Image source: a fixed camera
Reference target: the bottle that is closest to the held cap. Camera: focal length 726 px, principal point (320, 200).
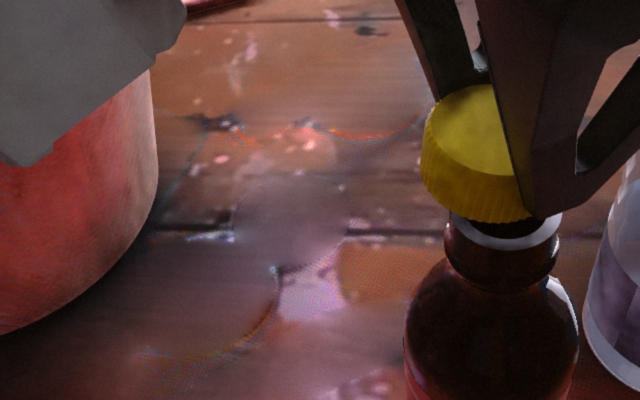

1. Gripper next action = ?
Tilt the held cap's top 5.4° to the left and 2.4° nearer to the camera, pivoting on its lower end. Move the held cap 4.6 mm to the right and 6.1 mm nearer to the camera. Then guide it straight on.
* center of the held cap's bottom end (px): (487, 171)
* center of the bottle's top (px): (504, 206)
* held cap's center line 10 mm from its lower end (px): (494, 140)
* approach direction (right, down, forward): [0.12, 0.64, 0.76]
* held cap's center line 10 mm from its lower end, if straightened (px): (490, 141)
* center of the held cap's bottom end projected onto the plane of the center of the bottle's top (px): (486, 184)
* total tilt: 5.9°
